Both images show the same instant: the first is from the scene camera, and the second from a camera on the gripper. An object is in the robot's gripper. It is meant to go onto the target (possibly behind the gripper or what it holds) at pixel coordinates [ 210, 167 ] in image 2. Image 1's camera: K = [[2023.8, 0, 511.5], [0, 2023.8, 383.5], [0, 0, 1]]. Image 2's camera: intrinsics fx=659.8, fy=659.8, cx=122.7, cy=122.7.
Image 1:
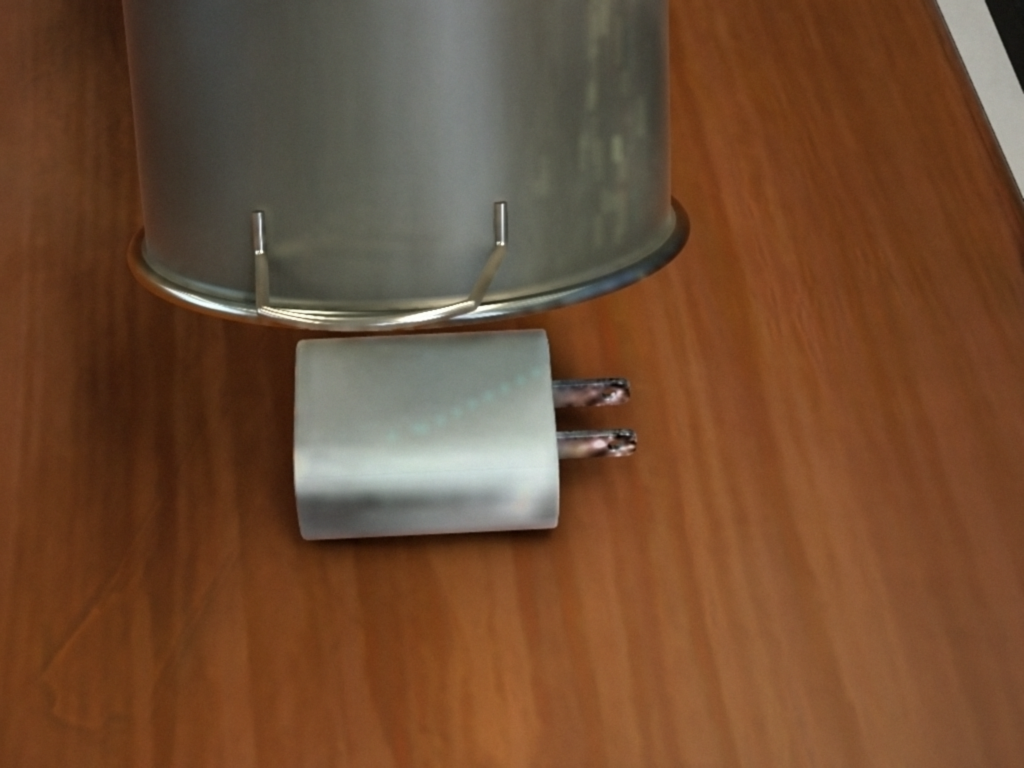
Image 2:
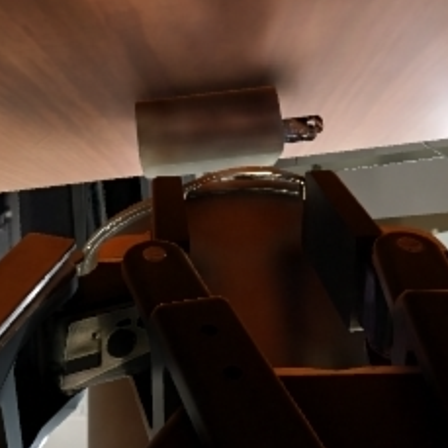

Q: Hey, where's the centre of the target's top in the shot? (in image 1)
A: (422, 391)
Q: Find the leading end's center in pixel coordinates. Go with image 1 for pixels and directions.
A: (411, 239)
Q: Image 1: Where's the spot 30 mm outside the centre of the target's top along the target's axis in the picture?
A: (415, 275)
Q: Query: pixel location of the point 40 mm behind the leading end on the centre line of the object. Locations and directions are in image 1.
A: (397, 7)
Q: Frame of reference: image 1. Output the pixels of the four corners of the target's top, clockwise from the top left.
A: (293, 337), (547, 326), (558, 448), (290, 460)
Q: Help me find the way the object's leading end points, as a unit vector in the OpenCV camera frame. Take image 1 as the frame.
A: [0.04, 0.94, 0.35]
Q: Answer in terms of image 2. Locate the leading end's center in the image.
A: (222, 266)
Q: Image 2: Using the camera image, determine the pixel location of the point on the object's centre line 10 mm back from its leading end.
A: (226, 294)
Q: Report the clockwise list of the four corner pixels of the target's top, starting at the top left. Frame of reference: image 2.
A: (139, 167), (285, 151), (273, 166), (144, 180)
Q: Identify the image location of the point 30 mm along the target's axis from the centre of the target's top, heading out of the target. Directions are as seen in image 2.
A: (221, 254)
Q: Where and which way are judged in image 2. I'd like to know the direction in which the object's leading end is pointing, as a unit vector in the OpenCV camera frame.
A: [-0.03, -0.75, 0.66]
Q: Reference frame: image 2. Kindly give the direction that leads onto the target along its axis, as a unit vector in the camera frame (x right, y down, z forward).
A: [-0.09, -0.97, 0.24]
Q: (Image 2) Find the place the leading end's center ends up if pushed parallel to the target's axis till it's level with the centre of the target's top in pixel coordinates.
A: (209, 165)
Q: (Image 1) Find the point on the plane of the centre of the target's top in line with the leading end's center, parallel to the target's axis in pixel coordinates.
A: (419, 372)
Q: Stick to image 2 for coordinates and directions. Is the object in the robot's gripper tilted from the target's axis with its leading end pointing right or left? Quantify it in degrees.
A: left, 1°
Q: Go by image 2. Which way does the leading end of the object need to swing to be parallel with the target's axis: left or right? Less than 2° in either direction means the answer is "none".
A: none
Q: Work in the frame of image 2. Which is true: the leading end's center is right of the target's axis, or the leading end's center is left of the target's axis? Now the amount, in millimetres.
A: 0 mm
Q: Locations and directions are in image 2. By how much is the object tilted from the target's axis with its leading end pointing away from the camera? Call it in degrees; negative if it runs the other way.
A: 28
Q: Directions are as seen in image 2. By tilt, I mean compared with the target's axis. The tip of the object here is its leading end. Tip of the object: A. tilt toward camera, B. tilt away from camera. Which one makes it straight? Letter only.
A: A
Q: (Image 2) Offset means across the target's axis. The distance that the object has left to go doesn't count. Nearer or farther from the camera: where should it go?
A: farther
